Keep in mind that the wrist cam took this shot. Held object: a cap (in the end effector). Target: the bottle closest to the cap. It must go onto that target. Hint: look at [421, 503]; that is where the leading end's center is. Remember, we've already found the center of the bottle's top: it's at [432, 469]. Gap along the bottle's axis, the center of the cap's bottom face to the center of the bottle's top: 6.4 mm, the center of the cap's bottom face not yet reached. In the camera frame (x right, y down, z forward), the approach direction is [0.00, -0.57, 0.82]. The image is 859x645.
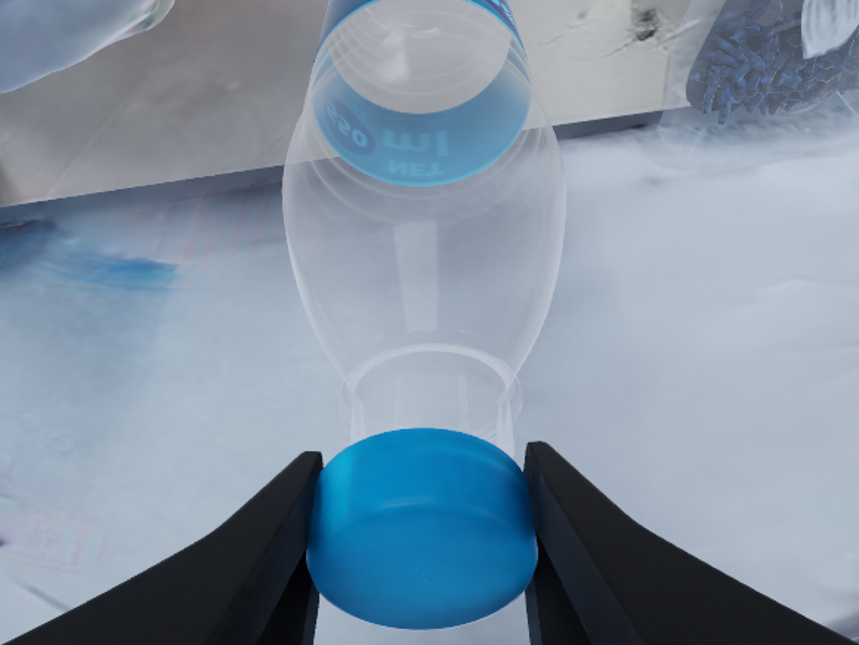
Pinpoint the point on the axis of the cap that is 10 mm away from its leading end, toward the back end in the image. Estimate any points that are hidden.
[422, 553]
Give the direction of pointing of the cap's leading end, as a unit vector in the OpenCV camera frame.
[0.00, -0.36, 0.93]
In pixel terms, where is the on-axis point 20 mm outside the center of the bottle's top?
[435, 584]
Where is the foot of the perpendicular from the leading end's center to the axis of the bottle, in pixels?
[433, 504]
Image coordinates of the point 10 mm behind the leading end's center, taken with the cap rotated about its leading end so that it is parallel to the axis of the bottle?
[422, 561]
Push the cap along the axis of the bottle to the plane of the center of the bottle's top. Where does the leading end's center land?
[420, 468]
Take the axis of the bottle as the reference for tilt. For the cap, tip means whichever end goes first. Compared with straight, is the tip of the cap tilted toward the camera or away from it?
The tip is tilted 14° away from the camera.
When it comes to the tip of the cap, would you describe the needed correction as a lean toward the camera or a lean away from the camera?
Toward
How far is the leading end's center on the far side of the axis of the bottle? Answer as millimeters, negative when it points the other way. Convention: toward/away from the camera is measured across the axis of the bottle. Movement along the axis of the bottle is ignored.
-0.6
